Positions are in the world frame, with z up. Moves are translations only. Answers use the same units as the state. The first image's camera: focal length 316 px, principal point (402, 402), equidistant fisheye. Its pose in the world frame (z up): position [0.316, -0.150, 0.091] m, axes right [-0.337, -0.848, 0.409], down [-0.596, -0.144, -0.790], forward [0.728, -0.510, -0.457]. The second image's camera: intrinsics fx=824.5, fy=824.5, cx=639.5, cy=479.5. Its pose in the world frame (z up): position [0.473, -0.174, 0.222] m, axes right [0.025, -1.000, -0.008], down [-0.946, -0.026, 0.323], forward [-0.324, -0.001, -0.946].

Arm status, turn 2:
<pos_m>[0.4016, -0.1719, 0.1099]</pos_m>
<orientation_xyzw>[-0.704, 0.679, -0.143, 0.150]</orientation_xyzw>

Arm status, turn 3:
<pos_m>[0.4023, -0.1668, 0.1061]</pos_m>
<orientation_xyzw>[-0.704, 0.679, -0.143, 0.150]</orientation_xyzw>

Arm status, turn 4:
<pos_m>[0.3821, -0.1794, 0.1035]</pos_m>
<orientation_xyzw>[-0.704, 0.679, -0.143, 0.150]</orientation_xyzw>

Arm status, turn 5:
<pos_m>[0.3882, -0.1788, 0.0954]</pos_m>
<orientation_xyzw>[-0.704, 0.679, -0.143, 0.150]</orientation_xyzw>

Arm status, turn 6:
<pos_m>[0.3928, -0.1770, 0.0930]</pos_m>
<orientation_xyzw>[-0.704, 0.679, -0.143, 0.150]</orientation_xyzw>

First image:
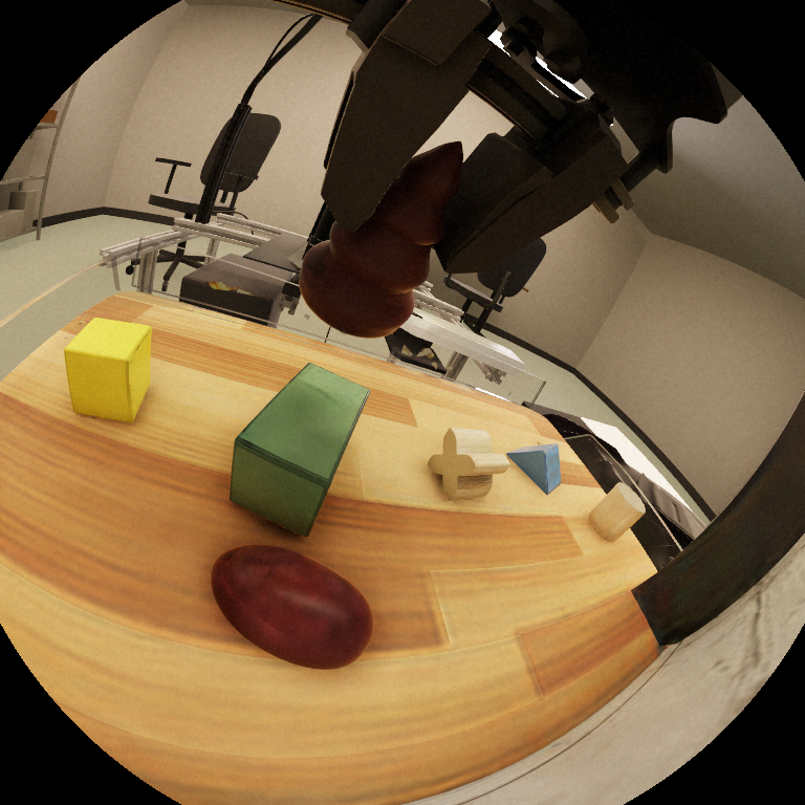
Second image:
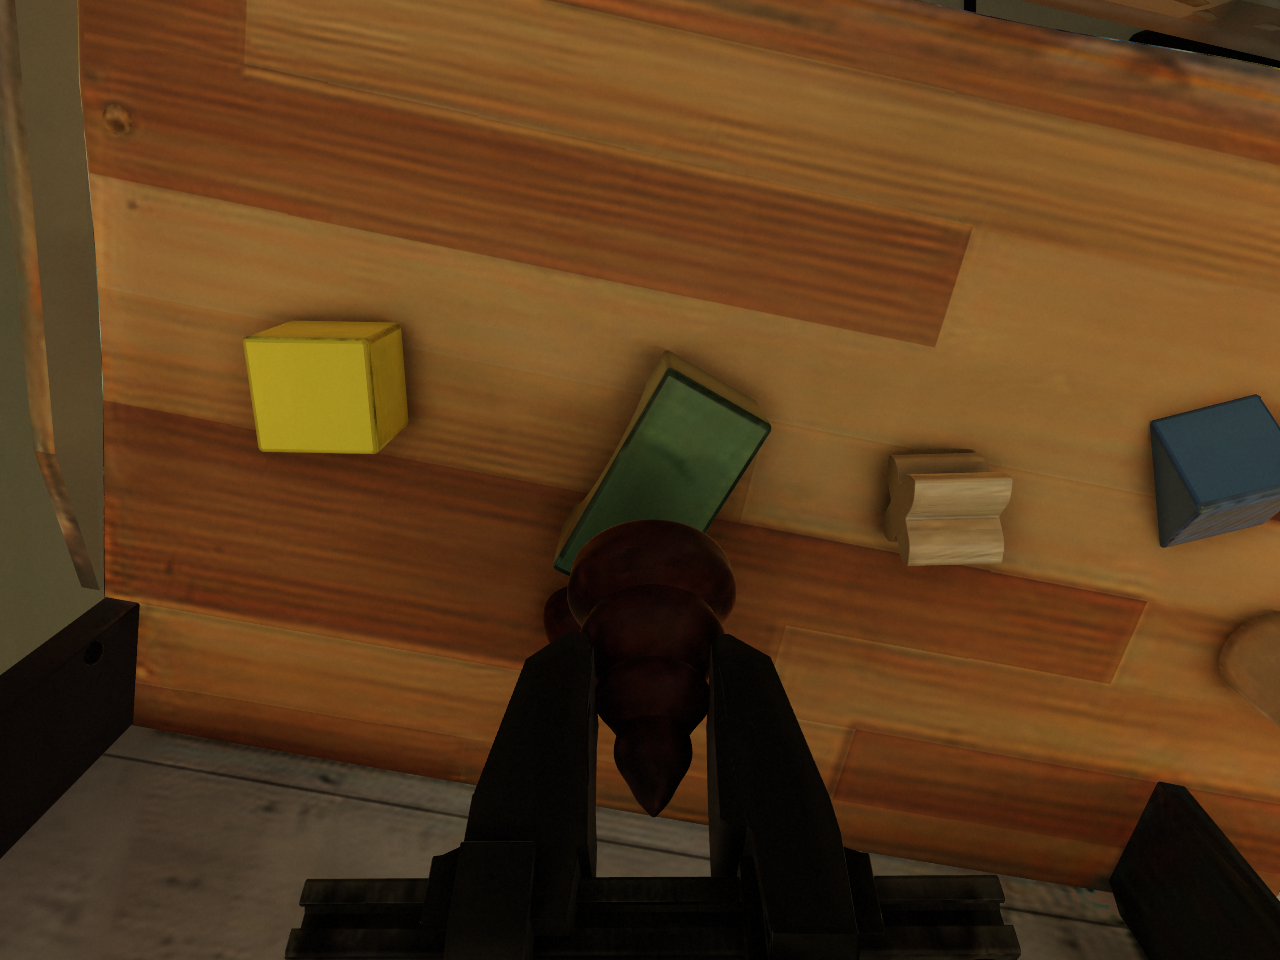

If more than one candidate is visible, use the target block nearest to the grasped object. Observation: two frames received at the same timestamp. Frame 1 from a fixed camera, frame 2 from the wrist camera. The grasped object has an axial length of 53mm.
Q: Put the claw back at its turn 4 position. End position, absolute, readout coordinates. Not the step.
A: [0.3821, -0.1794, 0.1035]
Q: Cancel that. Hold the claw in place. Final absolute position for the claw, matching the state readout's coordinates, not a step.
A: [0.3928, -0.1770, 0.0930]
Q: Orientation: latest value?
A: [-0.704, 0.679, -0.143, 0.150]
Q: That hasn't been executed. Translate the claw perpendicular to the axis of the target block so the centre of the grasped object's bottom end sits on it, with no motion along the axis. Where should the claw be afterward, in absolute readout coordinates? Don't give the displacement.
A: [0.3925, -0.1792, 0.0930]
